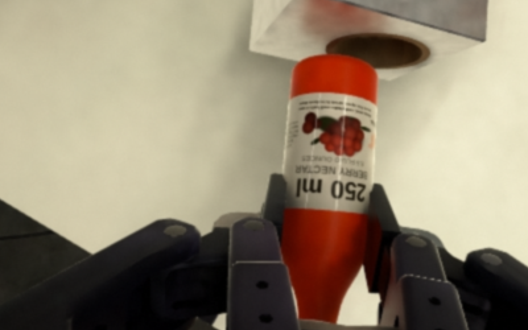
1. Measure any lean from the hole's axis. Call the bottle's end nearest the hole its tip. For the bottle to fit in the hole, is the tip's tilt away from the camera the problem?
Yes
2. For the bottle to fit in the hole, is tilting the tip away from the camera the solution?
No
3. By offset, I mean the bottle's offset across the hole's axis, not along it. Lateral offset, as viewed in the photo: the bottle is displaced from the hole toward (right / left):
Left
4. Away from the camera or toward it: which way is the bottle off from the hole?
toward
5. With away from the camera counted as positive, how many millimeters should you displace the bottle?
4.2 mm
